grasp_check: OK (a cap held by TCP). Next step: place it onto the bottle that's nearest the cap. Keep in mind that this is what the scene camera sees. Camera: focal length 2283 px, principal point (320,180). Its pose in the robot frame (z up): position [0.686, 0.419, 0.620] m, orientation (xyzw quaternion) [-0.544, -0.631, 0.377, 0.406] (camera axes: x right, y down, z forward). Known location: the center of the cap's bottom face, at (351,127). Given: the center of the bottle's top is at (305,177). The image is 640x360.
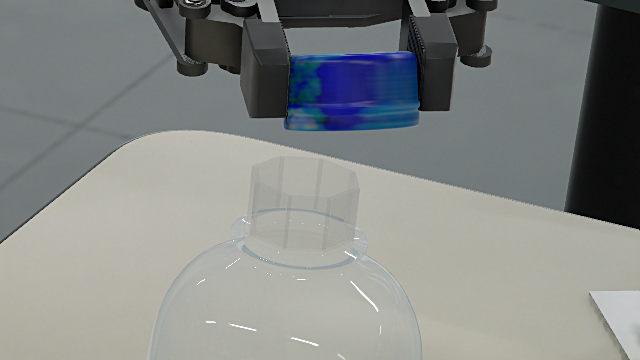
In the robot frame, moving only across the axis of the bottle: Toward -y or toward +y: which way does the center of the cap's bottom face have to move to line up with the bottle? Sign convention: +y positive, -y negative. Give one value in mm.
-9.2

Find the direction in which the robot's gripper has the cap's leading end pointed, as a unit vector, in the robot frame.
[0.31, 0.15, -0.94]

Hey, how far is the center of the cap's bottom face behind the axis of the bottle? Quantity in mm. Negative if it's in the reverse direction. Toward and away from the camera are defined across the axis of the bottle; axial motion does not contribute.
+3.1

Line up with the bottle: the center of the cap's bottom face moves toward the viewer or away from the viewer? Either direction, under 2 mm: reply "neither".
Toward

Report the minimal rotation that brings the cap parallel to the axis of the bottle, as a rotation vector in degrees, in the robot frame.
[-9, 18, 0]

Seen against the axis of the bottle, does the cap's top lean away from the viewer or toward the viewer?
Away

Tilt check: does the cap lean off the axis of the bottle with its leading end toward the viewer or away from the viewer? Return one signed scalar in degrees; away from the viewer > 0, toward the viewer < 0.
-18.6

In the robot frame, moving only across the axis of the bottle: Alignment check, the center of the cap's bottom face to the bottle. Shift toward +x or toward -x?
+x

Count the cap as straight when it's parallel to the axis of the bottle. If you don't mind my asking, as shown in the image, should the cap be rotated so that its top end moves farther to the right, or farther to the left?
Its top end should move 8.2° farther to the right.

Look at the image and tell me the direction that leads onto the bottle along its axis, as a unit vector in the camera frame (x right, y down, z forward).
[-0.10, 0.92, 0.39]

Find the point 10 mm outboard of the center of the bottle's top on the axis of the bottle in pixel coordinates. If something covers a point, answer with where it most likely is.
(309,137)

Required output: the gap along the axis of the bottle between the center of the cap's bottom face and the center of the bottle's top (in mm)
12.3 mm

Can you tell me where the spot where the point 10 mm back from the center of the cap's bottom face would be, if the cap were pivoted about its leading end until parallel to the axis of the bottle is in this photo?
(356,87)

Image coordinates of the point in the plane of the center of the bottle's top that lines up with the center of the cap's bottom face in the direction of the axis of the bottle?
(346,176)

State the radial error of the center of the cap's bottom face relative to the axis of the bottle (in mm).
9.9 mm
